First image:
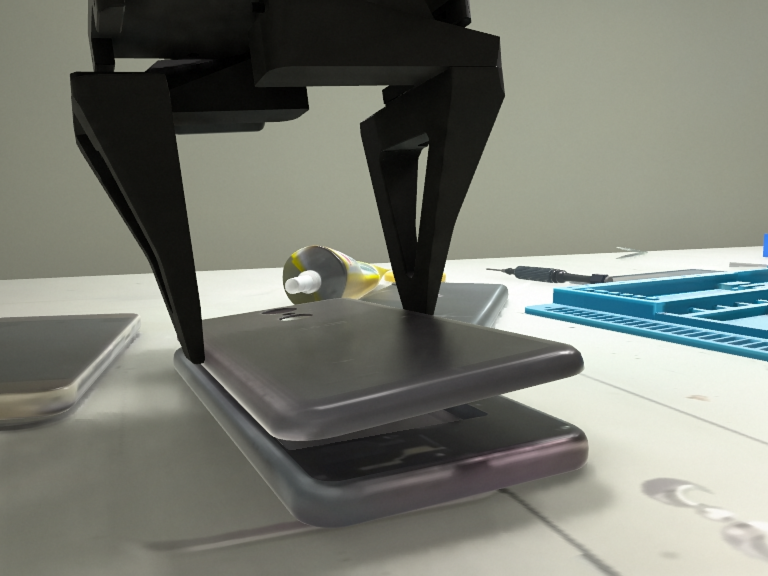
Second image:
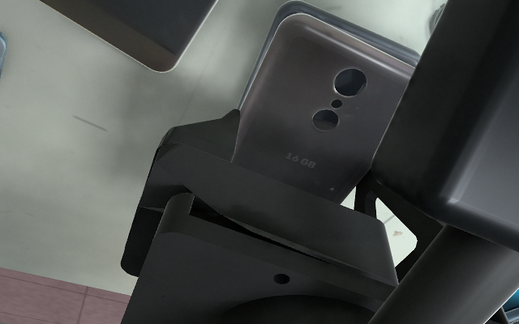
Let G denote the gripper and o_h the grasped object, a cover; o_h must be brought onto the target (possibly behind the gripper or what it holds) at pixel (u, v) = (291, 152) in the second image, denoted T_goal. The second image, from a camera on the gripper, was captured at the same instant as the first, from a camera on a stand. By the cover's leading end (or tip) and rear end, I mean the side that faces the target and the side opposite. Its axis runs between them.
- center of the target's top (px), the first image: (332, 377)
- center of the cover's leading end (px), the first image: (331, 348)
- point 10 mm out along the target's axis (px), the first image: (332, 344)
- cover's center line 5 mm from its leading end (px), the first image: (329, 331)
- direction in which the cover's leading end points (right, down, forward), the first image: [0.10, 0.99, 0.12]
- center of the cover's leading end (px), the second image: (290, 165)
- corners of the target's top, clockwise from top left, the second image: (284, 2), (433, 62), (295, 240), (194, 214)
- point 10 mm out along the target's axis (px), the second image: (291, 166)
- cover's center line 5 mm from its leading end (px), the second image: (289, 171)
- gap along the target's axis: 9 mm
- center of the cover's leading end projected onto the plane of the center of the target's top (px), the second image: (289, 153)
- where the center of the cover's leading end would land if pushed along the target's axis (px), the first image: (332, 378)
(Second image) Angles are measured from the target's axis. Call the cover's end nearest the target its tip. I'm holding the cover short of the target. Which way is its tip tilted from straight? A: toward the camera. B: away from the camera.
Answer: B
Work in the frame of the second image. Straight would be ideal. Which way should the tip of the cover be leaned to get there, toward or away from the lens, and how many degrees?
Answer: Toward the lens, 4°
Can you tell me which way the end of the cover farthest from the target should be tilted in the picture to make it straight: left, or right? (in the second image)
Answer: Right
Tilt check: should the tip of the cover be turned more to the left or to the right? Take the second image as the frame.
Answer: left
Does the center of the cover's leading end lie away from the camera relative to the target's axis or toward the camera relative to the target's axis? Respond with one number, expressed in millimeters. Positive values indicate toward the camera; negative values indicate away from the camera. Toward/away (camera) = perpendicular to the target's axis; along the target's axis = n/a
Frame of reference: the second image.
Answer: 0
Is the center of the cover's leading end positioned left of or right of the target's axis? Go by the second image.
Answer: left
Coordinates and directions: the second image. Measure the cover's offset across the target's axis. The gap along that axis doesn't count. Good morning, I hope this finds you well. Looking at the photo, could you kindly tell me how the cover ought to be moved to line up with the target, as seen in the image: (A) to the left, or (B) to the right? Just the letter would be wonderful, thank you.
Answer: B
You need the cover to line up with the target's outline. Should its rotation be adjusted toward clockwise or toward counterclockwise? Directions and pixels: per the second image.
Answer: It should be adjusted toward counterclockwise.
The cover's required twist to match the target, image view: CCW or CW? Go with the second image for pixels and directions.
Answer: CCW
